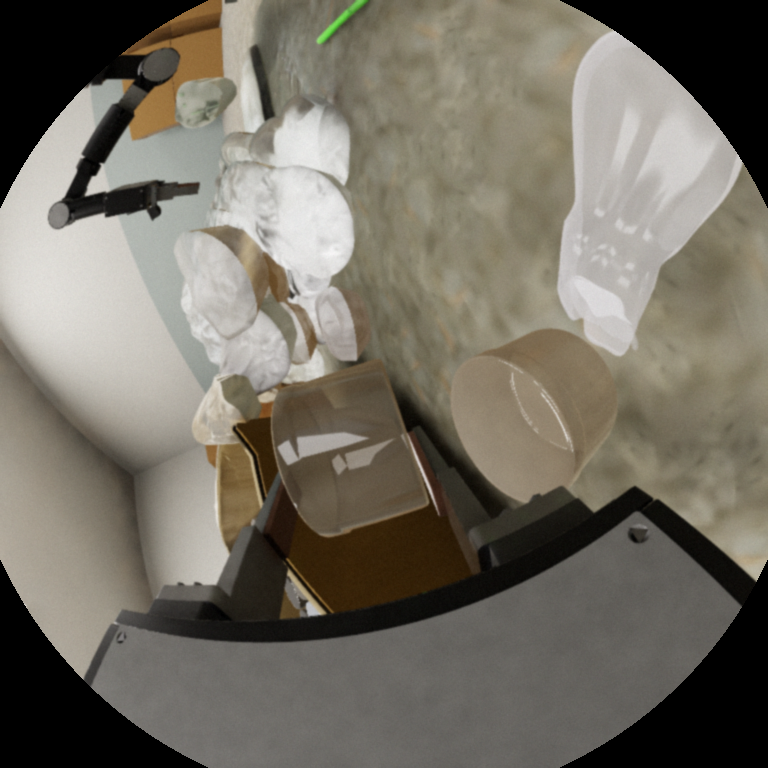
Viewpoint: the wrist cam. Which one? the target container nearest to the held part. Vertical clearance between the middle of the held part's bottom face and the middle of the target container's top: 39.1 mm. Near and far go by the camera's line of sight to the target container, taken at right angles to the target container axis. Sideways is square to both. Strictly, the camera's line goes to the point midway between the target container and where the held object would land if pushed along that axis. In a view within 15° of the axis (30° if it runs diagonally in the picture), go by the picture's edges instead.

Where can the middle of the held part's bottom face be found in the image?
(405, 431)
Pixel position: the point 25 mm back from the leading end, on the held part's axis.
(365, 444)
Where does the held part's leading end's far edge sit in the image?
(407, 440)
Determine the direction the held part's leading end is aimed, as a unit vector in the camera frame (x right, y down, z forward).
[0.95, -0.32, -0.01]
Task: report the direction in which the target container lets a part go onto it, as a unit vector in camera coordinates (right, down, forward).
[0.86, -0.39, 0.34]
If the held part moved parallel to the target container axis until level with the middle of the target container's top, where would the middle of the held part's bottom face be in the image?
(456, 403)
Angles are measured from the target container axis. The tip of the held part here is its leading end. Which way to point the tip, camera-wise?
Away from the camera.
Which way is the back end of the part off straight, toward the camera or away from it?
Away from the camera, by 18°.
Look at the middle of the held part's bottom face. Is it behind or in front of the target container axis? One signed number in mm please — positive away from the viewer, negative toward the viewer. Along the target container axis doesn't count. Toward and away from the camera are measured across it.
+24.2
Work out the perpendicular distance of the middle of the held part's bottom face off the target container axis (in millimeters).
39.8
